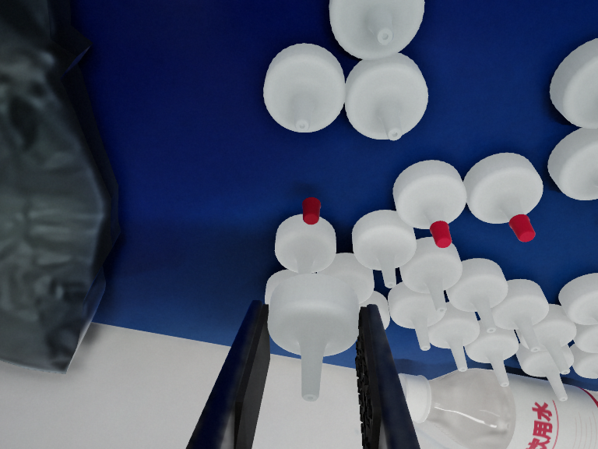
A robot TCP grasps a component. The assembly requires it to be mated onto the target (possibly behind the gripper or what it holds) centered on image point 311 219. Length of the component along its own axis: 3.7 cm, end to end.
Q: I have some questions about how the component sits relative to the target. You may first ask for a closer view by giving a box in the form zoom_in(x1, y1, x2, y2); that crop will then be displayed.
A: zoom_in(190, 130, 410, 350)
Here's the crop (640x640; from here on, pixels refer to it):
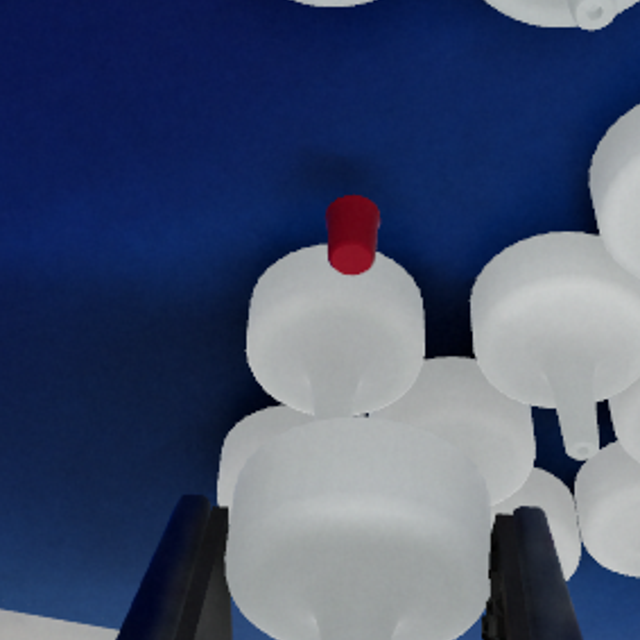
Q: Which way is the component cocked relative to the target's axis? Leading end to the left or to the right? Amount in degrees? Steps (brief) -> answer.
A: Leading end at [361, 502]
20 mm back along its center line: [355, 637]
If it were straight, that would be at [359, 638]
The difference has a component of 4.4 px to the left
At about 8.52 px/mm, that's 4.4 / 8.52 = 0.5 mm
Its rear end leans asin(0.5 / 20) = 1° that way, so its leading end points to the right
=> 1° right
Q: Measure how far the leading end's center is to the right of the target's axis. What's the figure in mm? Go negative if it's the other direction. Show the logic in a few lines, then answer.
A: Leading end at [361, 502], target at [351, 260]
Gap along the axis ≈ 33.0 mm
Pushed straight on, it lands at [363, 327]
Its miss has a component of 13.5 px to the right
Scale that way ≈ 6.83 px/mm
Offset = 13.5 / 6.83 = 2.0 mm
=> 2.0
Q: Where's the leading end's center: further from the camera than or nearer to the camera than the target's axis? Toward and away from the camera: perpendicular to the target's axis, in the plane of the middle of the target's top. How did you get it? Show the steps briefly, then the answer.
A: Leading end at [361, 502], target at [351, 260]
Gap along the axis ≈ 33.0 mm
Pushed straight on, it lands at [363, 327]
Its miss has a component of 66.7 px further from the camera
Scale that way ≈ 5.1 px/mm
Offset = 66.7 / 5.1 = 13.1 mm
=> Further
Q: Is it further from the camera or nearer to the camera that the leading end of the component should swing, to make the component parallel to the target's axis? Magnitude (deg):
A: 0°
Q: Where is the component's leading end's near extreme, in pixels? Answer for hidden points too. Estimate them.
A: [363, 414]
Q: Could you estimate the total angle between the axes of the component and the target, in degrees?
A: 2
